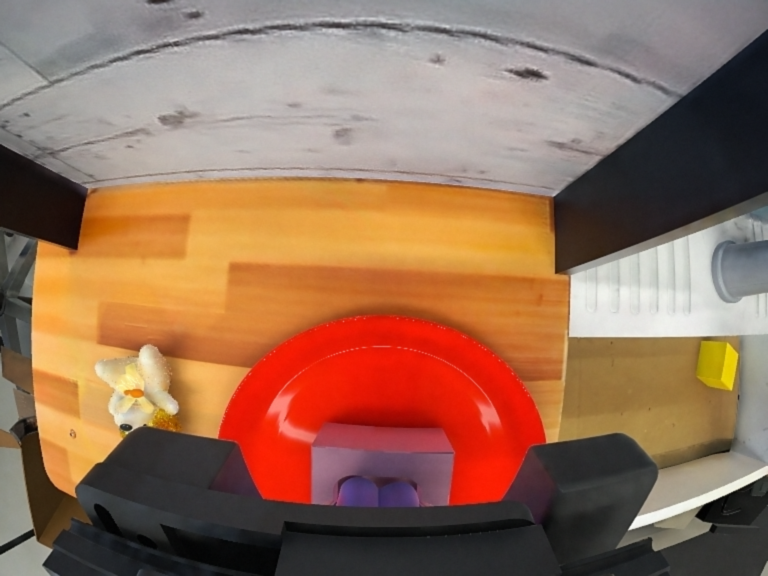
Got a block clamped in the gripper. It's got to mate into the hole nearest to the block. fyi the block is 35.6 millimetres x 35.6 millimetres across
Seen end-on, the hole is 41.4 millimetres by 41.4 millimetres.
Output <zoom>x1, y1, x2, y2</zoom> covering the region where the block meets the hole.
<zoom>310, 360, 500, 550</zoom>
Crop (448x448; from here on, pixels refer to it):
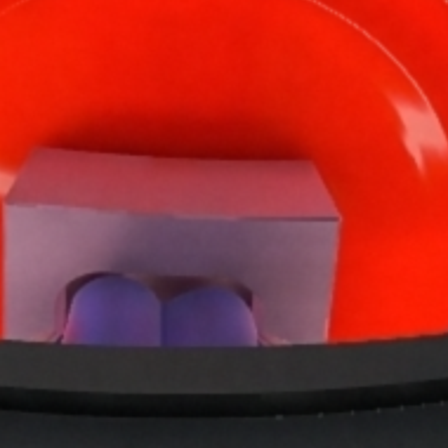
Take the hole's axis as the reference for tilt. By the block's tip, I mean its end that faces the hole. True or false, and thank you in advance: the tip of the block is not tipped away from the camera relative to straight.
False
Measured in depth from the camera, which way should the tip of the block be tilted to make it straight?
Toward the camera
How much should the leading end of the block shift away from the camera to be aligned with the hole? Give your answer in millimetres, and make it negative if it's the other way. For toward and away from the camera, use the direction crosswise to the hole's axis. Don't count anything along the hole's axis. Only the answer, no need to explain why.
2
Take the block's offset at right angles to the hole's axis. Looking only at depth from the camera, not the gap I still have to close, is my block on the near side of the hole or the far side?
It's on the near side.
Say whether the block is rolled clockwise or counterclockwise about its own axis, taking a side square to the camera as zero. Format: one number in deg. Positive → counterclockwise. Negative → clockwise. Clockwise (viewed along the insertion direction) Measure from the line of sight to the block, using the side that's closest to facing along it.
-8
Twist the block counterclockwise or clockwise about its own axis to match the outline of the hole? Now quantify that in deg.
Counterclockwise, 5°
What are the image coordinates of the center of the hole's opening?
[156, 362]
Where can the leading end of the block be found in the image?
[155, 360]
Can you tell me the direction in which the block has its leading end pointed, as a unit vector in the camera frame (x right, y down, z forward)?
[-0.02, 0.17, 0.99]
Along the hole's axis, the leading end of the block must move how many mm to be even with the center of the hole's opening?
3 mm
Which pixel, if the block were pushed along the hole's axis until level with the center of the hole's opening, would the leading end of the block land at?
[156, 353]
